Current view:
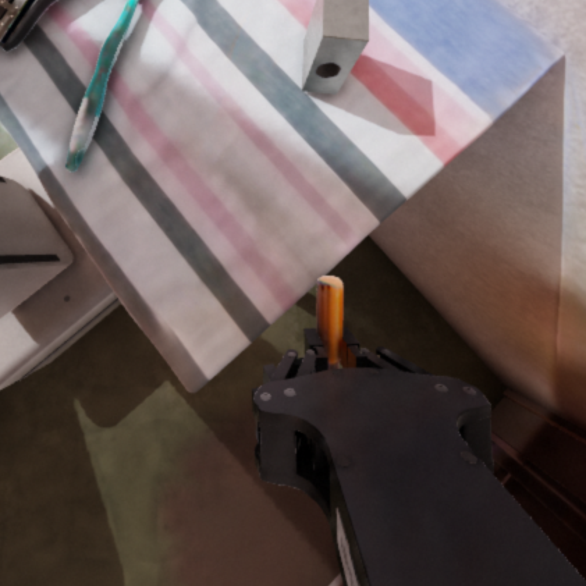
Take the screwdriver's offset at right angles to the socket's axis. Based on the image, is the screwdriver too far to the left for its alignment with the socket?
No
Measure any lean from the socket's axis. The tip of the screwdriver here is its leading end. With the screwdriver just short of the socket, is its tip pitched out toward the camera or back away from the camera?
Out toward the camera
